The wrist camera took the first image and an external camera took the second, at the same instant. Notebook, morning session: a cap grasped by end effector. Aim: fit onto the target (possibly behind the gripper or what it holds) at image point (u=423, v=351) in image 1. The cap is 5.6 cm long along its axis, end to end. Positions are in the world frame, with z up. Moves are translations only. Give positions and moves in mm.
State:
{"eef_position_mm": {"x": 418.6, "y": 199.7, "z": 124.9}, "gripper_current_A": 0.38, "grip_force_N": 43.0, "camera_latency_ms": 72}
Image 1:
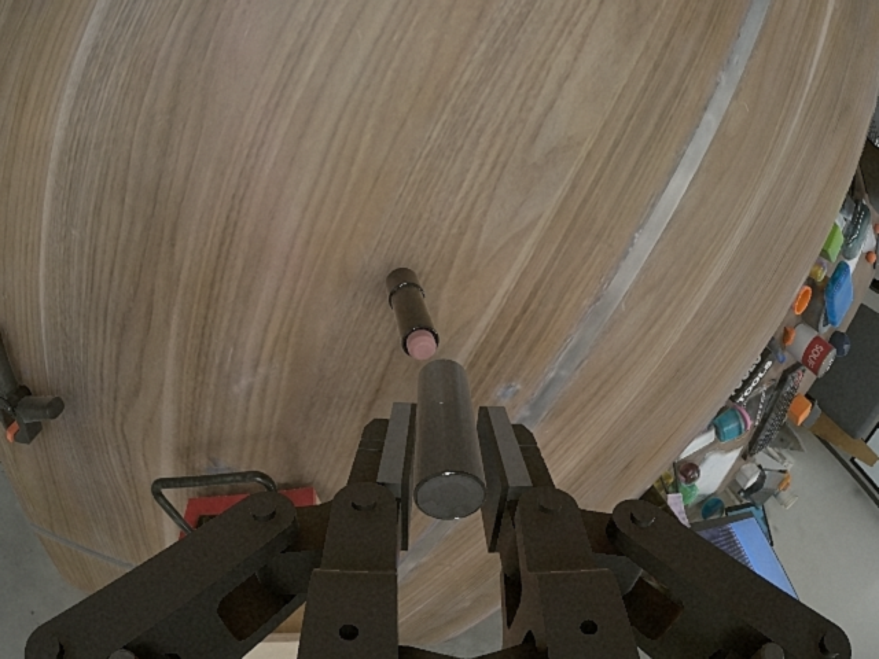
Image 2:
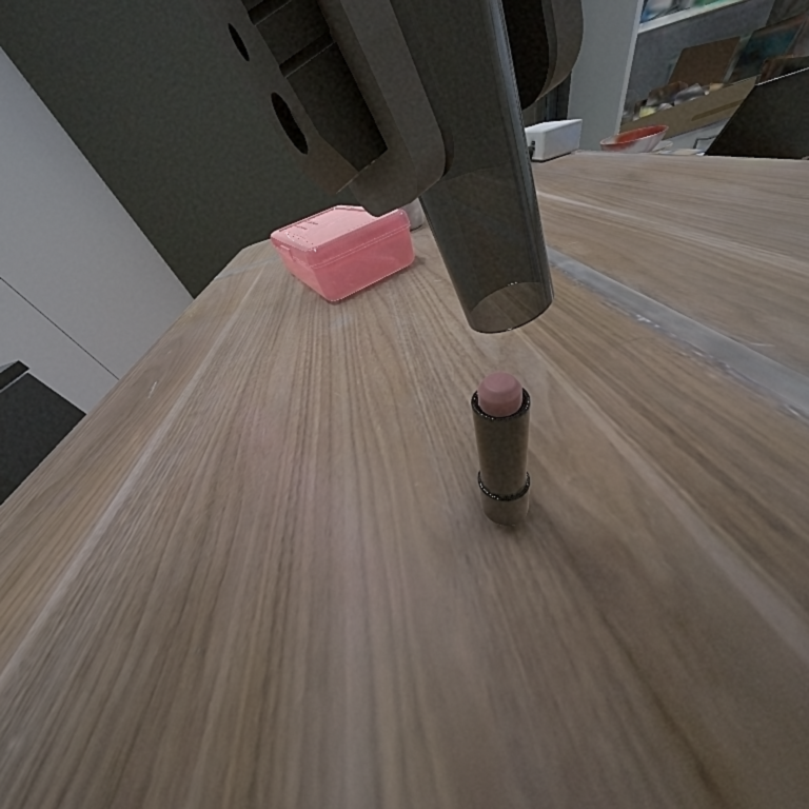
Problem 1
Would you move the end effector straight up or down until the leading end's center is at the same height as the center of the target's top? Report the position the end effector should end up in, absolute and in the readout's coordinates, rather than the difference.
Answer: {"x": 418.6, "y": 199.7, "z": 105.1}
